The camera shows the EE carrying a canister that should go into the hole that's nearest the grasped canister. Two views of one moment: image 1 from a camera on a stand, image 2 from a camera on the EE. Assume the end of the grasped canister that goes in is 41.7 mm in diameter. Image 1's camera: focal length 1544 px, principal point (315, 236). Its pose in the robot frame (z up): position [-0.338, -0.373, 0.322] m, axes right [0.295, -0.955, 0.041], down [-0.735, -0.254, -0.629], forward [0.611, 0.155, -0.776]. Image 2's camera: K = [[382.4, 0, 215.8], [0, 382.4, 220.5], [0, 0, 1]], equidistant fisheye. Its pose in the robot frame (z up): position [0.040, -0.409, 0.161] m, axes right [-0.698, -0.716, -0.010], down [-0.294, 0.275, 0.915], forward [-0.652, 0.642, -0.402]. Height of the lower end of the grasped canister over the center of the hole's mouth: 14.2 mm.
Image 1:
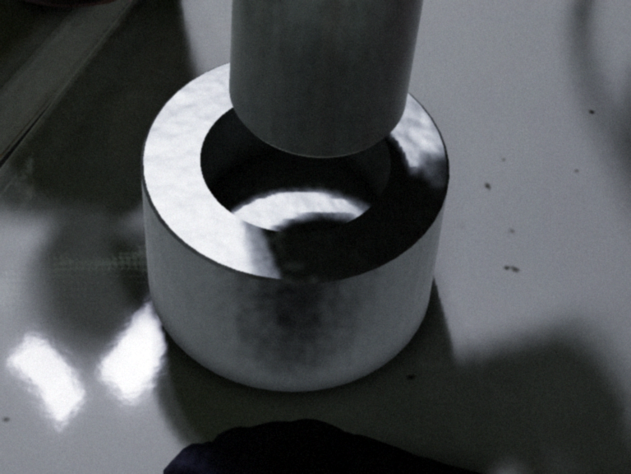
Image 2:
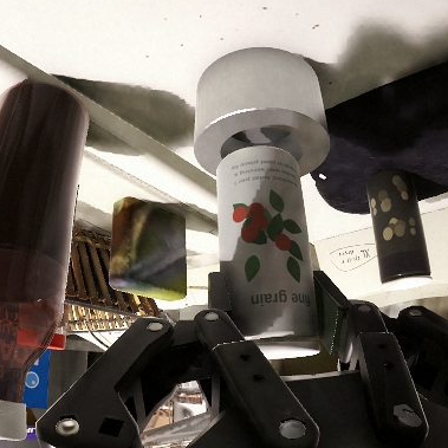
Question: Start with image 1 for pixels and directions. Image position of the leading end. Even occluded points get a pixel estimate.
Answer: (318, 96)
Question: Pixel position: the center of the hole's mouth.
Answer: (295, 159)
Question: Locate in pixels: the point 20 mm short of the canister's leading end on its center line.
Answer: (323, 35)
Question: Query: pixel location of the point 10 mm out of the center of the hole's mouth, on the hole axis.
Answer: (296, 130)
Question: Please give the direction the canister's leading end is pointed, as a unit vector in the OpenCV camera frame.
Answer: [-0.06, 0.62, 0.78]
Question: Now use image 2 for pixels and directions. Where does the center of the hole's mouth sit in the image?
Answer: (262, 152)
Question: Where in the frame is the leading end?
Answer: (257, 167)
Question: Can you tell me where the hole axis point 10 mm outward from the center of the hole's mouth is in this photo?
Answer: (263, 168)
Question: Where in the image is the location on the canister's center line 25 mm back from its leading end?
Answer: (260, 212)
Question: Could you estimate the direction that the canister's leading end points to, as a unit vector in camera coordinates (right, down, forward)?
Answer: [-0.01, -0.91, 0.41]
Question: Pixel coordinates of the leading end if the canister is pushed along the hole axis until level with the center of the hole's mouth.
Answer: (256, 144)
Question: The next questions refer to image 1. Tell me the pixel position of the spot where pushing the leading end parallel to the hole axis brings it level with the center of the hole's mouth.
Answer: (315, 137)
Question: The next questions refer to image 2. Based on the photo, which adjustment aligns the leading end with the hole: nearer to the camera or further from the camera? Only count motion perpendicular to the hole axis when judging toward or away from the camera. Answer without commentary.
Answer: further
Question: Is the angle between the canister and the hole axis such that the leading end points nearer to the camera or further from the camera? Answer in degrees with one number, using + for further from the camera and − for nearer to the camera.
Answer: 0
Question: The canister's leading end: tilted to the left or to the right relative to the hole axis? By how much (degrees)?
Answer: left, 1°
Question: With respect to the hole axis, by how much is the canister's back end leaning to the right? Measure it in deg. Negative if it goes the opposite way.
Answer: +1
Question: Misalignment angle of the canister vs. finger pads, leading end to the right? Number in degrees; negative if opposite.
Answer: +1
